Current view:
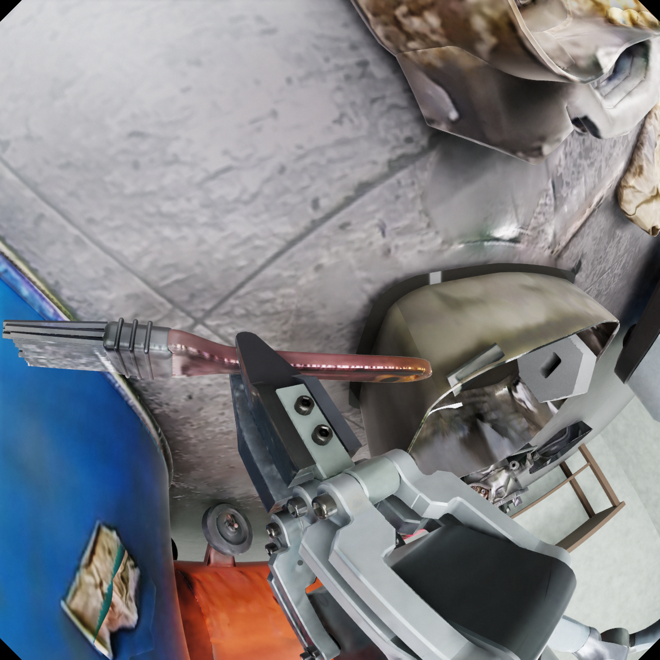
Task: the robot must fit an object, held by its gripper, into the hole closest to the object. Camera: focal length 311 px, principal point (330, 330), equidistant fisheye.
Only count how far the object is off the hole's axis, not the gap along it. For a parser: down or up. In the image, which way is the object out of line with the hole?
down
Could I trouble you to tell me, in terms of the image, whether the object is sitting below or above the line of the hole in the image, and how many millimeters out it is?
Below, 9.9 mm
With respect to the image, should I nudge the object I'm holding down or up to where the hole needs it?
up
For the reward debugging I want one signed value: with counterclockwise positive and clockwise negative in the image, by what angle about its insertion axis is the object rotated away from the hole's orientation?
-22°
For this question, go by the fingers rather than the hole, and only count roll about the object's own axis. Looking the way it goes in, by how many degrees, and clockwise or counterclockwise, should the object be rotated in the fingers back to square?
It should be rotated 22° counterclockwise back to square.
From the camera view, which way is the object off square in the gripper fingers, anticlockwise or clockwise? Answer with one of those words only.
clockwise
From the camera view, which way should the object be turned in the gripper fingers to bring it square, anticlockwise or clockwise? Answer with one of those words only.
anticlockwise
